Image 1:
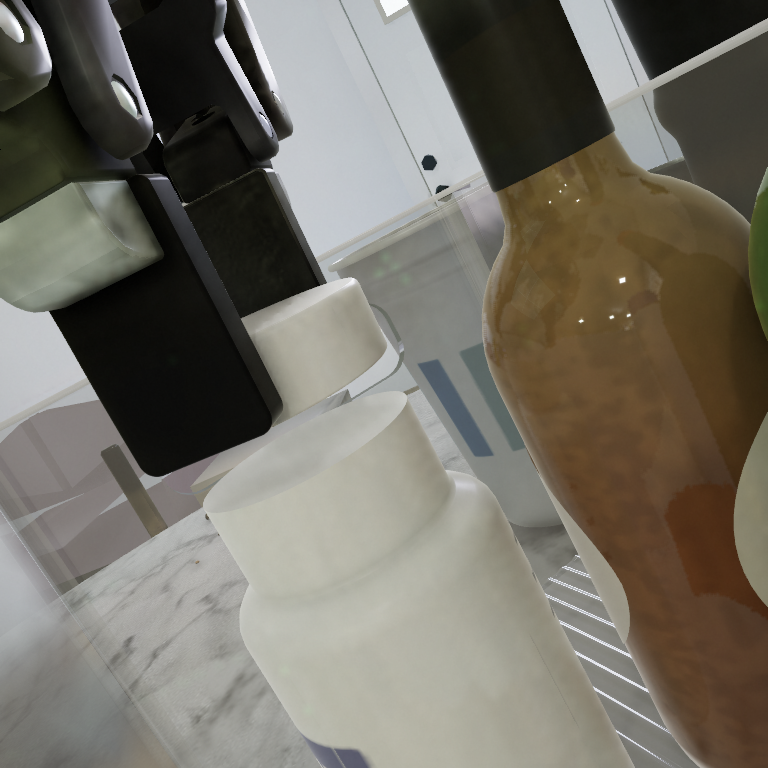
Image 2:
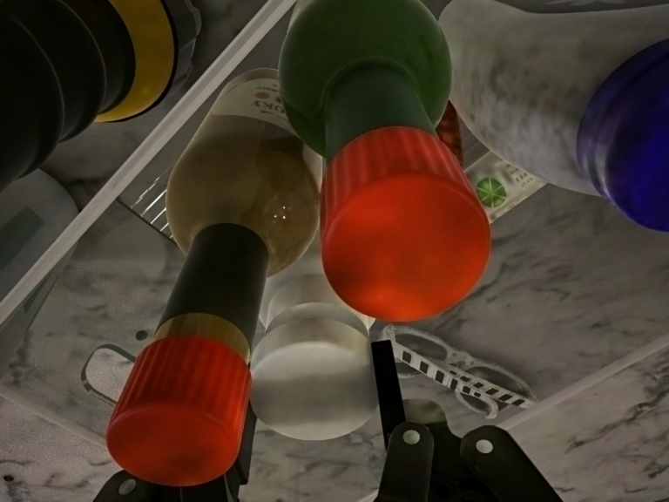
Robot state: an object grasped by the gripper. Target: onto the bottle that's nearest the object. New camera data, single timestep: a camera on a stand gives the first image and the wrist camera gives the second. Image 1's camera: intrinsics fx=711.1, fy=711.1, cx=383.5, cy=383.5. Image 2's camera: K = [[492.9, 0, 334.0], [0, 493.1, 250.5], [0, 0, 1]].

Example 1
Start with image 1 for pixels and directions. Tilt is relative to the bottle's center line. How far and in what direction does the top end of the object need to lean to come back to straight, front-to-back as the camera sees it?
2° away from the camera
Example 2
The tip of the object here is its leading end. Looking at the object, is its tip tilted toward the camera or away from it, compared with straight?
away
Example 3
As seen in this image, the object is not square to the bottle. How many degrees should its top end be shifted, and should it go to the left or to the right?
3 degrees, to the left
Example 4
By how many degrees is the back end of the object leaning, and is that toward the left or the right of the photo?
3°, toward the right.
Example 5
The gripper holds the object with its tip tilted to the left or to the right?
The tip is tilted to the left.
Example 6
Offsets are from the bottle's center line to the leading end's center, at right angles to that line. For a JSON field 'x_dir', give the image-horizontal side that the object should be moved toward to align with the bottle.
right
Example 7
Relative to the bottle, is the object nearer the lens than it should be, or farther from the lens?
Farther
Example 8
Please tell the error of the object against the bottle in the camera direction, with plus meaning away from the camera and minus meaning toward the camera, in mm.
+2 mm
